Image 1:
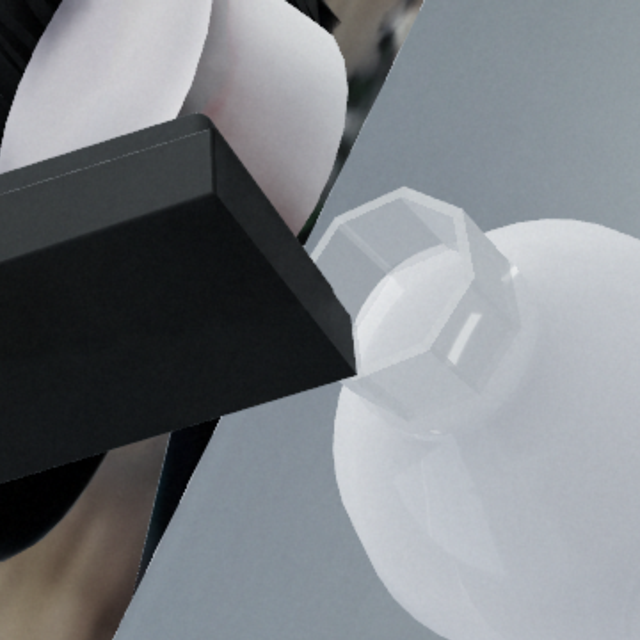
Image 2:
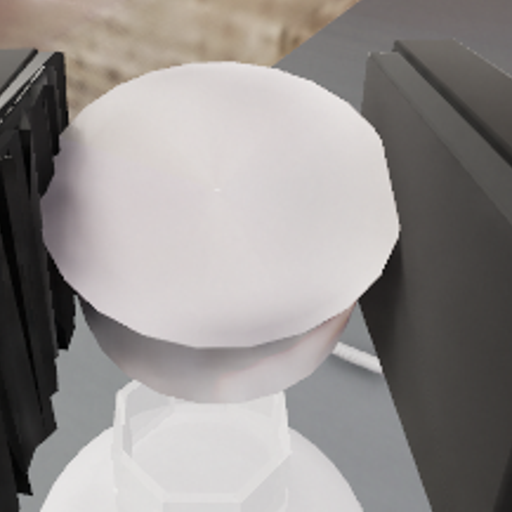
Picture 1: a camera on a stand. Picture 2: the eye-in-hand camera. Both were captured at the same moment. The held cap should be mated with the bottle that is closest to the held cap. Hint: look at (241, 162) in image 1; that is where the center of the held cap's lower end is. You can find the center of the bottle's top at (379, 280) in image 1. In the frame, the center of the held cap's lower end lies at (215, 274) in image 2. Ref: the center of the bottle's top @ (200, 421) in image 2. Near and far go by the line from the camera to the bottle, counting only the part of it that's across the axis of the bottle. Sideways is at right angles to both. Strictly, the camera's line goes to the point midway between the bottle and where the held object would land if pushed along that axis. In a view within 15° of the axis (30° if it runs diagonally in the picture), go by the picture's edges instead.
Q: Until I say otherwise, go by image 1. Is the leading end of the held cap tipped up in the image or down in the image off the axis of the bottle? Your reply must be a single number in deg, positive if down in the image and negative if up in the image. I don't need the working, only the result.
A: -13
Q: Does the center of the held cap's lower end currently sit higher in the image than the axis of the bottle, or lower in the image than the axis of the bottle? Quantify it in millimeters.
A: Lower, 0.7 mm
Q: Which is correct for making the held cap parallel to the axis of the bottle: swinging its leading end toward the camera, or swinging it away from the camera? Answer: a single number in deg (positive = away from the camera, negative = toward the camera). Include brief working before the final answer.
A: If it were straight, the held cap would be seen about 52° from end-on
It's seen about 61° from end-on
Its rear end leans 61 - 52 = 9° away from the camera, so its leading end points toward the camera
=> 9
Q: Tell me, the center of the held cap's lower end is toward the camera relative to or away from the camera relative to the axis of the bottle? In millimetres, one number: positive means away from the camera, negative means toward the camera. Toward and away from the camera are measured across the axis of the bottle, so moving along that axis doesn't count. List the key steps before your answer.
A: Image 1: leading end at (241, 162), bottle at (379, 280)
Image 2: leading end at (215, 274), bottle at (200, 421)
Let g be the gap along the axis, d the offset away from image 1's camera, and s the offset downward in image 1
s ≈ 0.7 mm
In image 1 it looks 18.2 mm out along the axis: 0.69 g + 0.72 d = 18.2
In image 2 it looks 16.5 mm out along the axis: 0.57 g - 0.44 d - 0.69 s = 16.5
Solving: g = 28.3 mm, d = -1.9 mm
=> -1.9
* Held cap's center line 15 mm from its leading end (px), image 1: (111, 91)
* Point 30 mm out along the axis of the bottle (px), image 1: (227, 140)
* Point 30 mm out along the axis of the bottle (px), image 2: (199, 265)
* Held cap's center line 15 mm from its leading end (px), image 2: (217, 193)
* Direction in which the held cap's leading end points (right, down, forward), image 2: [0.04, 0.57, 0.82]
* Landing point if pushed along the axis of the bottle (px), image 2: (213, 419)
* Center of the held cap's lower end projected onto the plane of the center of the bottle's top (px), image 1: (383, 291)
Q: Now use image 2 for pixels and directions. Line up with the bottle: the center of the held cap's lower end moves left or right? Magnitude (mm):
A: Left, 1.8 mm
